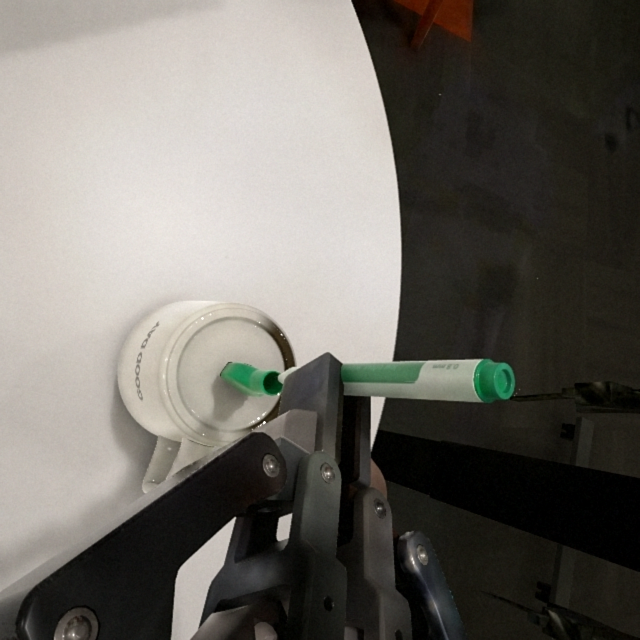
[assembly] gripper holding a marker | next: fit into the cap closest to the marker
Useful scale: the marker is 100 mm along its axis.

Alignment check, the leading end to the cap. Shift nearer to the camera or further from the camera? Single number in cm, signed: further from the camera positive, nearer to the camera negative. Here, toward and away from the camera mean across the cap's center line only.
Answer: 0.65
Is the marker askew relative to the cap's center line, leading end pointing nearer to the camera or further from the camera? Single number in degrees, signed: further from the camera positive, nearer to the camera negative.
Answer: -9
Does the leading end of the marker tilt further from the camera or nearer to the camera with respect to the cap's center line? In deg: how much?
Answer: Nearer, 9°
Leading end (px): (274, 378)
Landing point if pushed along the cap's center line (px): (259, 376)
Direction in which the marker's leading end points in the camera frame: [-0.61, 0.09, 0.79]
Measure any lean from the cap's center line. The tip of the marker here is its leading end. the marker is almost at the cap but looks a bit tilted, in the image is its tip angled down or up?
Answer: its tip is angled down.
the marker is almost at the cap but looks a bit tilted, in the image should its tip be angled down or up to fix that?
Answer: its tip should be angled up.
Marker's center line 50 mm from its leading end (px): (359, 379)
